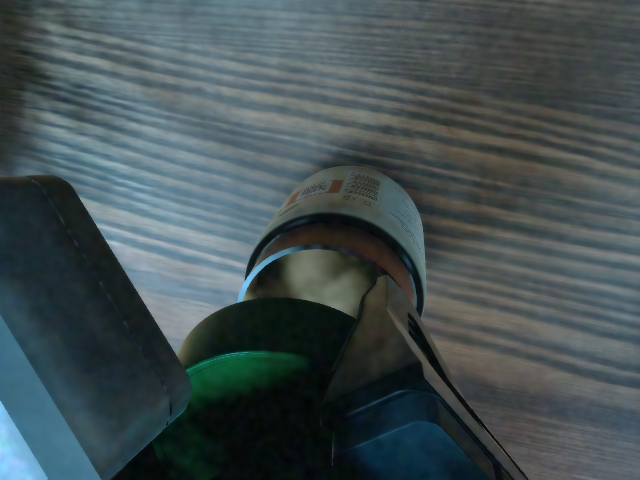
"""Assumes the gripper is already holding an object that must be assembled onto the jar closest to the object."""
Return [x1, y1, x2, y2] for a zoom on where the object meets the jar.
[70, 120, 430, 480]
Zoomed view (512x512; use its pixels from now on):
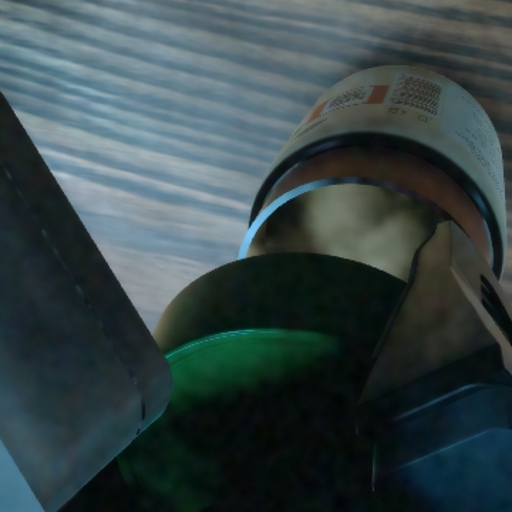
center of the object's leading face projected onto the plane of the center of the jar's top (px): x=338, y=312
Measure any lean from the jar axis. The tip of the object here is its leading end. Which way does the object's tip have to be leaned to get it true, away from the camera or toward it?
Away
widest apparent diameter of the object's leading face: 335 px
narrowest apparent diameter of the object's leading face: 246 px
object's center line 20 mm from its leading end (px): x=295, y=471
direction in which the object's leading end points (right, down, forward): [0.11, -0.48, 0.87]
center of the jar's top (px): x=359, y=294
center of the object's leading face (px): x=312, y=389
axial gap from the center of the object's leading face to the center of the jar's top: 28.1 mm
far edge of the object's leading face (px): x=278, y=495
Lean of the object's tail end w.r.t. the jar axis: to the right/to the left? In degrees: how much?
right, 5°
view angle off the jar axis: 34°
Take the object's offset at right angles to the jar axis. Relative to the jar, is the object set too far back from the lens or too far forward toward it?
Too far back from the lens, 6.5 mm.
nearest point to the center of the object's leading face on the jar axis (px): x=336, y=370
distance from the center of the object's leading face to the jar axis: 7.3 mm
